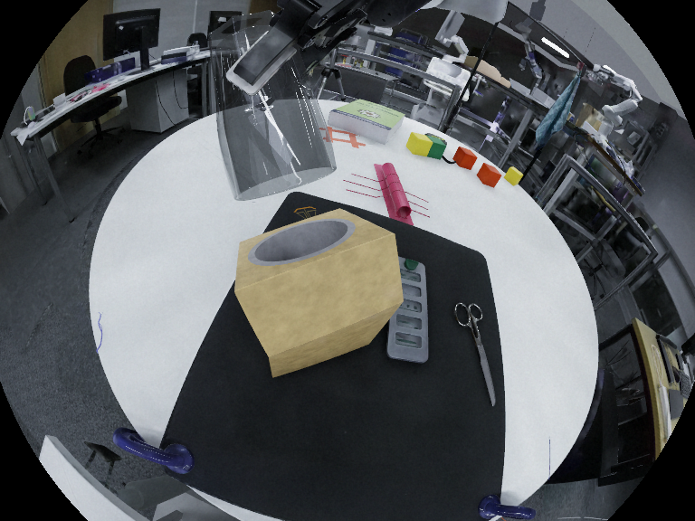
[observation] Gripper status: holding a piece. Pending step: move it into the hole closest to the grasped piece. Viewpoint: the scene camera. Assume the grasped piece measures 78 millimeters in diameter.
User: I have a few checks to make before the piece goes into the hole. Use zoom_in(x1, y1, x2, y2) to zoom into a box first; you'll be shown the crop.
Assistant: zoom_in(100, 0, 470, 370)
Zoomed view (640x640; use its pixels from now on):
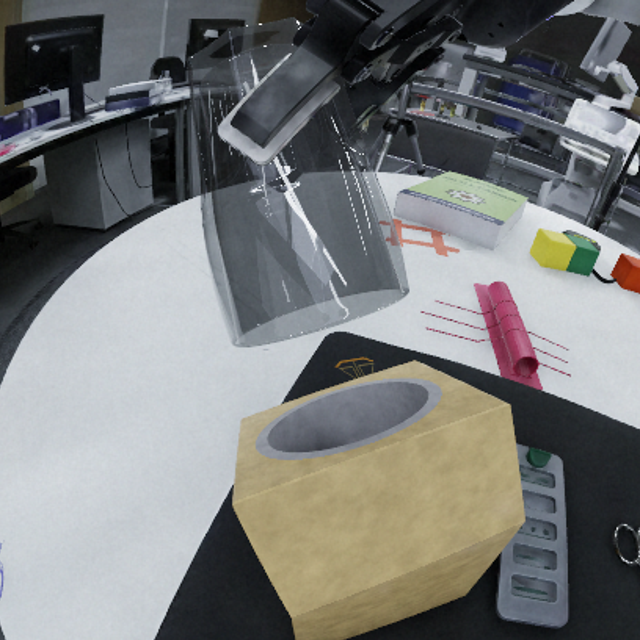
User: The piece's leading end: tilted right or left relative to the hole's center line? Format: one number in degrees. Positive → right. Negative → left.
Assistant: 0
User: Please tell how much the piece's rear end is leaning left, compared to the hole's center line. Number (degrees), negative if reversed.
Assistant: 0
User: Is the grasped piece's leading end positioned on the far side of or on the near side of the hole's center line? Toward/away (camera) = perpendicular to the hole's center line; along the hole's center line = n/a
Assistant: near side
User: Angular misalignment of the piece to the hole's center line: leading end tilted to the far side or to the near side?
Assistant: far side
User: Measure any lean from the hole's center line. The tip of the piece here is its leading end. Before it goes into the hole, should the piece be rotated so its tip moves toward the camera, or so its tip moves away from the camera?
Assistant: It should be rotated so its tip moves toward the camera.
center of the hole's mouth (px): [346, 412]
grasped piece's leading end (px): [319, 314]
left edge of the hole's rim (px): [267, 437]
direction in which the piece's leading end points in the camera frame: [0.20, 0.85, 0.49]
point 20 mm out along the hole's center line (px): [334, 372]
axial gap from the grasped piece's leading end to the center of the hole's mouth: 4.91 cm
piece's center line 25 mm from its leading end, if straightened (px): [304, 257]
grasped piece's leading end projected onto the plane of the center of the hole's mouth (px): [350, 420]
